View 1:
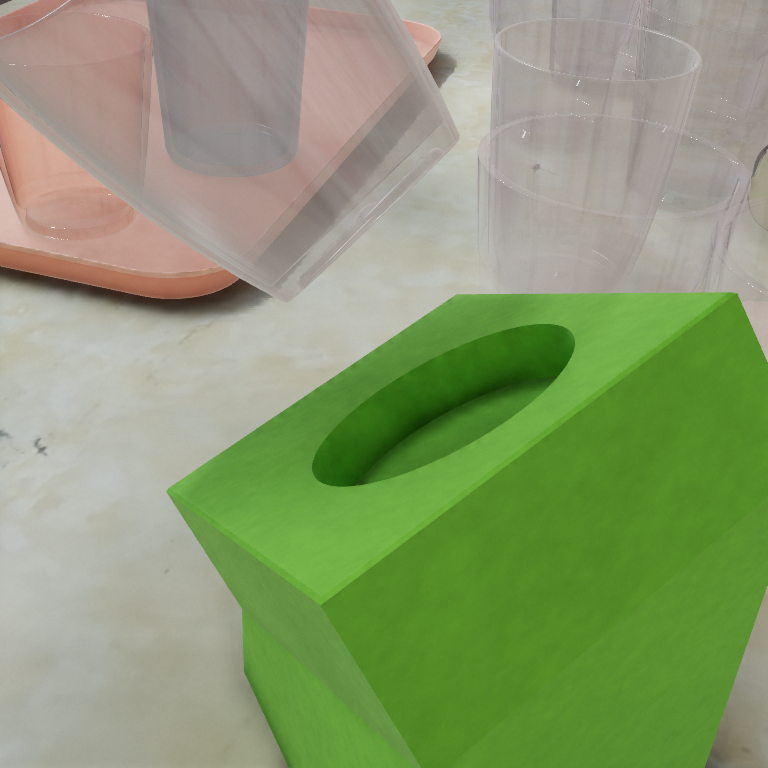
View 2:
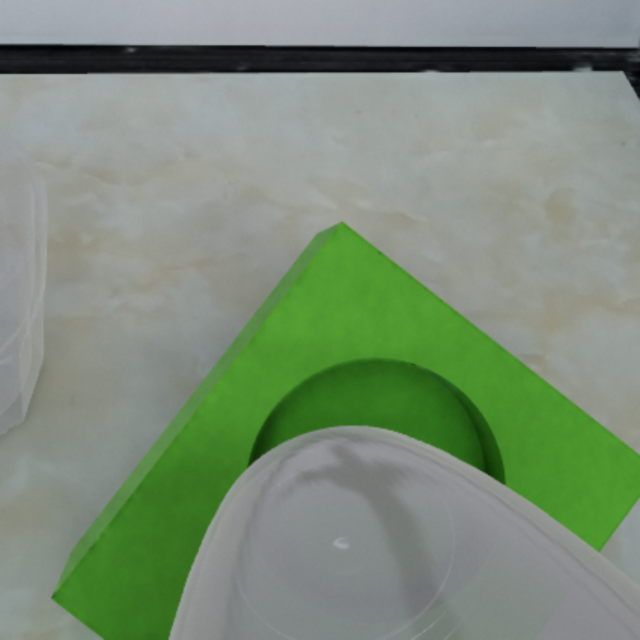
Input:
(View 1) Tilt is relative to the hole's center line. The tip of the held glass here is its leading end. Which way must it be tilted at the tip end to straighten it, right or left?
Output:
left

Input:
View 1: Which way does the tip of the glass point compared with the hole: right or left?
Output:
Right

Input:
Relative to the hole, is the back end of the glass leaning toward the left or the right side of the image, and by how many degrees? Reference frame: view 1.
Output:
Toward the left side, 14.7 degrees

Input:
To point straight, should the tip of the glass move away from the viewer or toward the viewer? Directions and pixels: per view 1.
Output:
away

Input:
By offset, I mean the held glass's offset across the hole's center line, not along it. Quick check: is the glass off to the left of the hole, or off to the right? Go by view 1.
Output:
It's off to the right.

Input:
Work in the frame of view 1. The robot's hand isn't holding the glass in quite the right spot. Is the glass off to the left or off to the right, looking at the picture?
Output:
It's off to the right.

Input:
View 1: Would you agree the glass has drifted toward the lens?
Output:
No
